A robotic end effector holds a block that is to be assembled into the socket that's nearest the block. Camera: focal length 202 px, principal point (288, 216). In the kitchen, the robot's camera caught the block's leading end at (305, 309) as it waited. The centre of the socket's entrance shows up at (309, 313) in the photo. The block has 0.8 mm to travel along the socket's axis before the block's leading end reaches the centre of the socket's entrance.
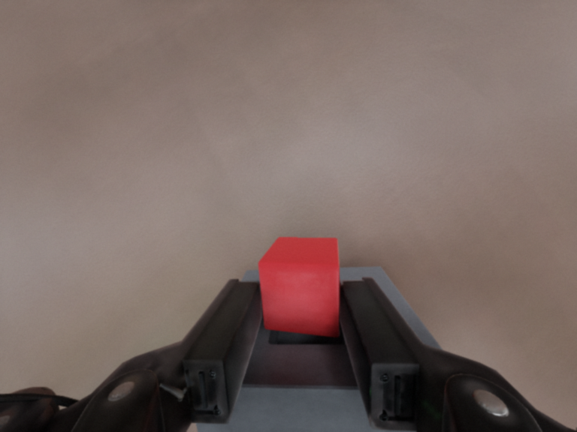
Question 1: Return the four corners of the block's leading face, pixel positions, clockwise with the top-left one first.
(281, 288), (338, 292), (340, 339), (263, 330)
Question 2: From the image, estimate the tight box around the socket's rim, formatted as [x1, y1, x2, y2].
[267, 290, 354, 344]
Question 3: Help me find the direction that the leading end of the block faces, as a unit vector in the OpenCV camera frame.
[0.06, 0.98, 0.21]
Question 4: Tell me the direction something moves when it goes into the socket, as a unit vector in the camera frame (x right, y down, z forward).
[0.07, 0.97, 0.25]
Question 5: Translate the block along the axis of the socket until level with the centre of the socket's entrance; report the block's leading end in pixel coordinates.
(305, 310)
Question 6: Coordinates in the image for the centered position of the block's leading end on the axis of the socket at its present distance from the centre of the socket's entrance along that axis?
(309, 312)
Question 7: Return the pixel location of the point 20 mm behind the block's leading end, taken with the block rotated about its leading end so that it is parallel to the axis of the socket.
(303, 276)
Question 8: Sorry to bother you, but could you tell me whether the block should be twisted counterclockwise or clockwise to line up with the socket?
Counterclockwise
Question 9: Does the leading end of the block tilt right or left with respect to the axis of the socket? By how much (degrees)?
1° left
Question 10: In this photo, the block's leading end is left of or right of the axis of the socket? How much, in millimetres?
1.9 mm left
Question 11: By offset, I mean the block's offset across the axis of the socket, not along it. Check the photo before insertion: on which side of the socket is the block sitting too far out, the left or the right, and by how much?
The left, 1.9 mm
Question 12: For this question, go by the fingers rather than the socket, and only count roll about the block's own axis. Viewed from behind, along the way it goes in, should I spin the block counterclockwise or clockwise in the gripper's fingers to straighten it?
counterclockwise
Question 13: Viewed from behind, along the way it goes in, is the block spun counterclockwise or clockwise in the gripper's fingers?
clockwise
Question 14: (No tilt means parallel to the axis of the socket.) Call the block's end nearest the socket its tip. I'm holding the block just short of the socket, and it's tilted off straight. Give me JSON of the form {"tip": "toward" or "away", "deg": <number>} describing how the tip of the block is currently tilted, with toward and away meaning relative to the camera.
{"tip": "toward", "deg": 2}
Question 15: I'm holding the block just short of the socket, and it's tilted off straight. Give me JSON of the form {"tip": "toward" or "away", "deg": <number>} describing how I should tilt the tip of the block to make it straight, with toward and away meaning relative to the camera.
{"tip": "away", "deg": 2}
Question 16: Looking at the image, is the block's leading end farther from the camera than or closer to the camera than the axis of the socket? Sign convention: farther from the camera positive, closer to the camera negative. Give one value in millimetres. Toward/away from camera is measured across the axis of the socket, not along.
+2.2
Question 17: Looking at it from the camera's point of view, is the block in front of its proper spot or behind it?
behind
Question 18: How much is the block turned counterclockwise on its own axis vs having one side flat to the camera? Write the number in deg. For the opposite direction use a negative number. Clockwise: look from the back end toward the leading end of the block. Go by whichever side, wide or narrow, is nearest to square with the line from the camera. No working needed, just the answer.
-9
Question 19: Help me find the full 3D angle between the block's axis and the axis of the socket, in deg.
2
